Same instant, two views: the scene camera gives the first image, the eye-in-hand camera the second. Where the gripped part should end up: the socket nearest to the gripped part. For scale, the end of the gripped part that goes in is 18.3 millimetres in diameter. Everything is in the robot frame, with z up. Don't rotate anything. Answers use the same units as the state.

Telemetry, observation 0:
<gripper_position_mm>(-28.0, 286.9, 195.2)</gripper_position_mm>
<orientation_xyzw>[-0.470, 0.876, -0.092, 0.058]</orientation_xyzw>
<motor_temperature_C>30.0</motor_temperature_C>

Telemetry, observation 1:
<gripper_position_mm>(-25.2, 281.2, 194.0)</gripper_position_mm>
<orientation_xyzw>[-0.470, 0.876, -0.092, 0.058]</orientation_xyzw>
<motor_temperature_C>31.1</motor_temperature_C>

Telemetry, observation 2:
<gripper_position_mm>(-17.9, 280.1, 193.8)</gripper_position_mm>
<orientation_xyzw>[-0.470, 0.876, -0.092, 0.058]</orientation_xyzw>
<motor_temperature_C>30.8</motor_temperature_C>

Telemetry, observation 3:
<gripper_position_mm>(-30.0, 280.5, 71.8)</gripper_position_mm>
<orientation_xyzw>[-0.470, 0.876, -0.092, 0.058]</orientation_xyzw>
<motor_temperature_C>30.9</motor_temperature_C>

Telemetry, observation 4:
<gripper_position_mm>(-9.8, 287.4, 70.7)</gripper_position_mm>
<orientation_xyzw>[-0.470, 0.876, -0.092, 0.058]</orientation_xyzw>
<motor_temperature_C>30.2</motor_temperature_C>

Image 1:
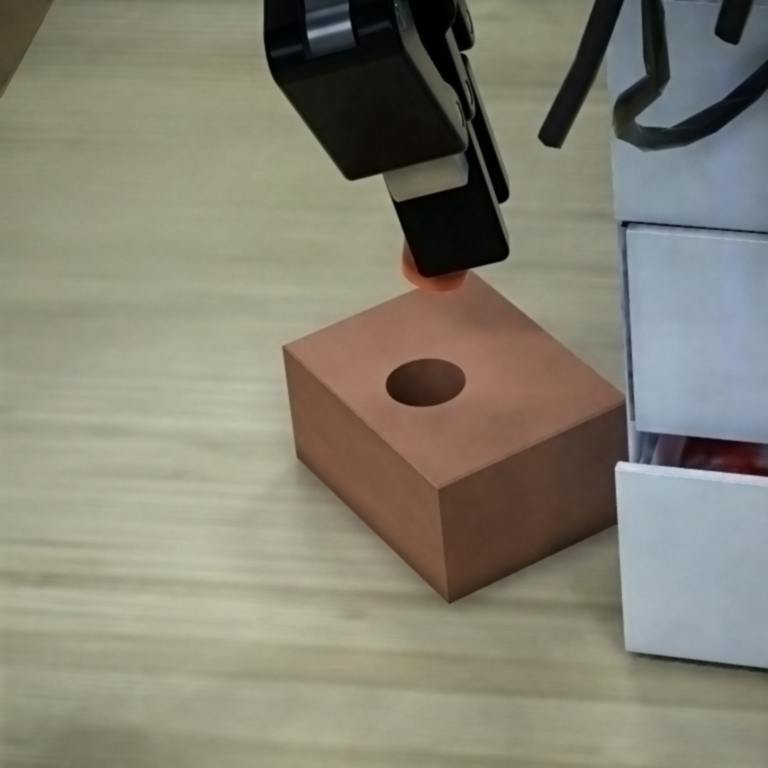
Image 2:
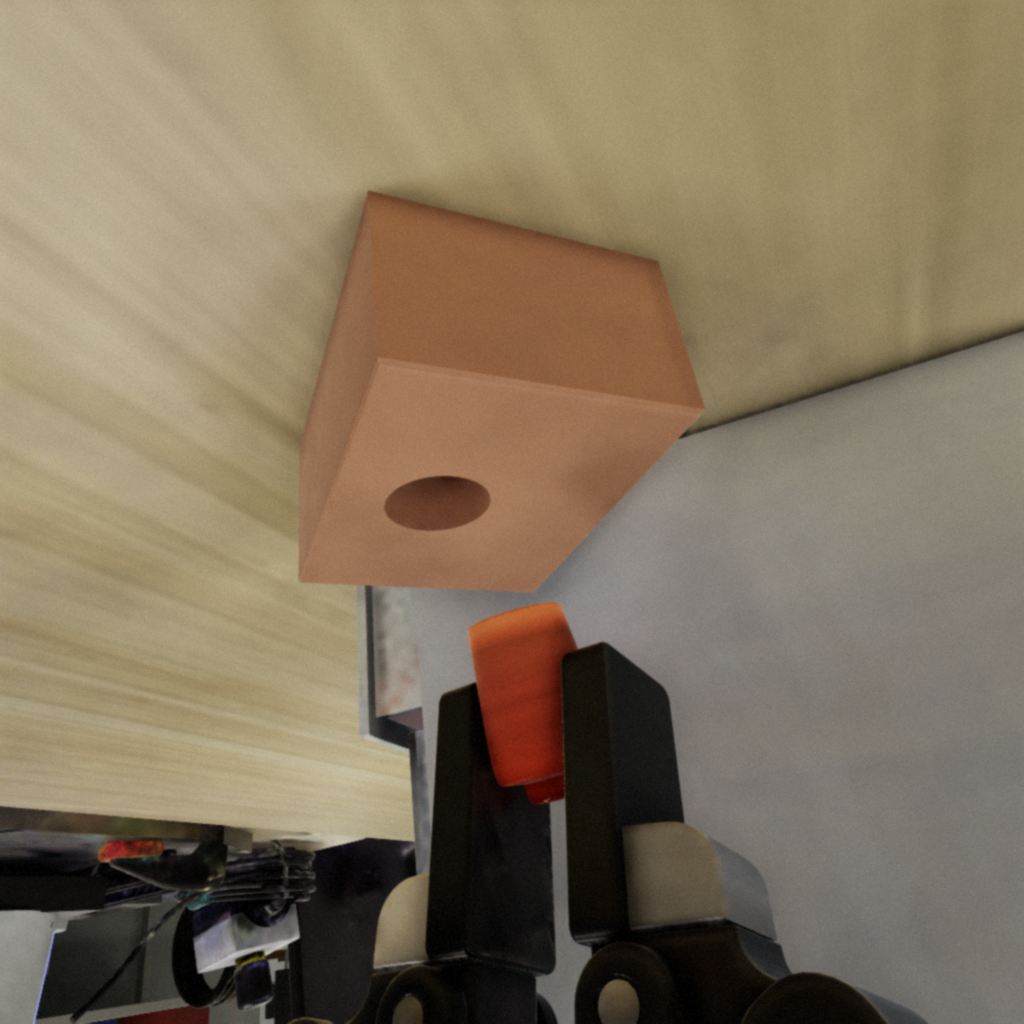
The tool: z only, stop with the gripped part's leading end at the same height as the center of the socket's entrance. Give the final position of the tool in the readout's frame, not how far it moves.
(-9.8, 287.4, 46.6)

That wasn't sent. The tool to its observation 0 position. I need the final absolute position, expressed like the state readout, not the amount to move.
(-28.0, 286.9, 195.2)

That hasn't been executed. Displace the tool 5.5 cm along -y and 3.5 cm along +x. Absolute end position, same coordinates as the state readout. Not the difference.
(25.2, 232.4, 70.7)

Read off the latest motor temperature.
30.2 C
